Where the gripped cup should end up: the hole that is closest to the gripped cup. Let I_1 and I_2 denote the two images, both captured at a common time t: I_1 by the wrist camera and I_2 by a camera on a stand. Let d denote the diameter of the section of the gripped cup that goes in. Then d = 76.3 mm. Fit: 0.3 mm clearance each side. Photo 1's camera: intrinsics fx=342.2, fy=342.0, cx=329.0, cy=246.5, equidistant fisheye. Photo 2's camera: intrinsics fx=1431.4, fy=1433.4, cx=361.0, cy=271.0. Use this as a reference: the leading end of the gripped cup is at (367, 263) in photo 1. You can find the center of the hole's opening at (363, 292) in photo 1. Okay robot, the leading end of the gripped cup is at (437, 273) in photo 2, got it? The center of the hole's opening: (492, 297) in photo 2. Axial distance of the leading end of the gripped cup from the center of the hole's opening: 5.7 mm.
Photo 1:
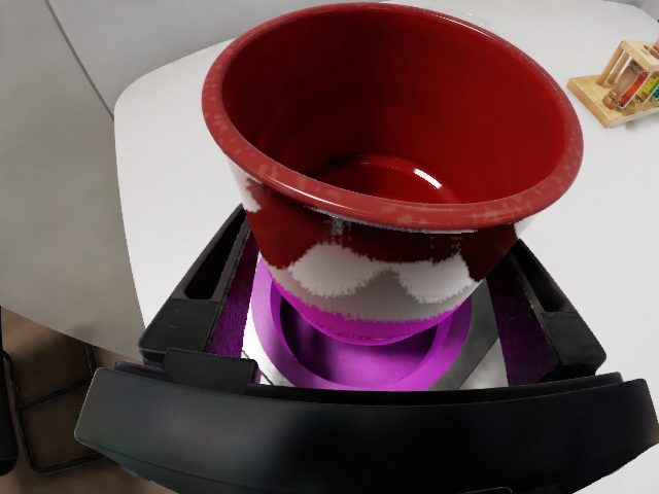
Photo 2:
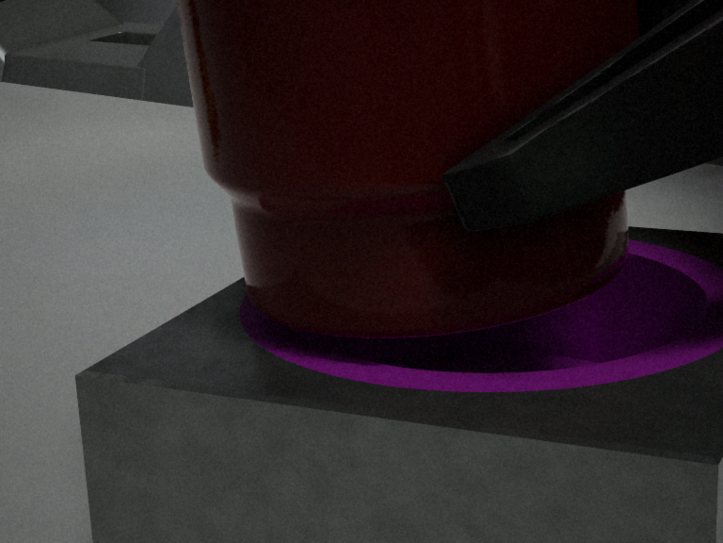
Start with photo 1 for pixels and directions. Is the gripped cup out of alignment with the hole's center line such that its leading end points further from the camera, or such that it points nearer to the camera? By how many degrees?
nearer, 5°

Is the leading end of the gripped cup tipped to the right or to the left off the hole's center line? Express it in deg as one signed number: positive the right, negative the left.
0

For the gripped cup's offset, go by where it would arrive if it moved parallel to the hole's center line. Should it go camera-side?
Yes.

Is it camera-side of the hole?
No.

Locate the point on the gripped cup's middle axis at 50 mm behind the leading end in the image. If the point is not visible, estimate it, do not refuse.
(382, 181)

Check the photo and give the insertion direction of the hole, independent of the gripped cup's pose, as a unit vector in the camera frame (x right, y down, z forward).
[0.03, 0.44, 0.90]

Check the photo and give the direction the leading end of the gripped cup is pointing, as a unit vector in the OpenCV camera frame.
[0.01, 0.51, 0.86]

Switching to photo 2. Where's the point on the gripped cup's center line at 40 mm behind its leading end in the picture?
(412, 54)

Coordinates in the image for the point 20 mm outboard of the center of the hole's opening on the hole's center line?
(491, 191)

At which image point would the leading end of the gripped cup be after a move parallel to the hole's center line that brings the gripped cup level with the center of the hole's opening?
(437, 303)

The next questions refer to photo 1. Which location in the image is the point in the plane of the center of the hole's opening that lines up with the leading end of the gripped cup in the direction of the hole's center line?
(366, 268)

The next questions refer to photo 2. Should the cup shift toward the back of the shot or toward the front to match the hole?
Toward the back

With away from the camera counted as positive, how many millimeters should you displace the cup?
3 mm
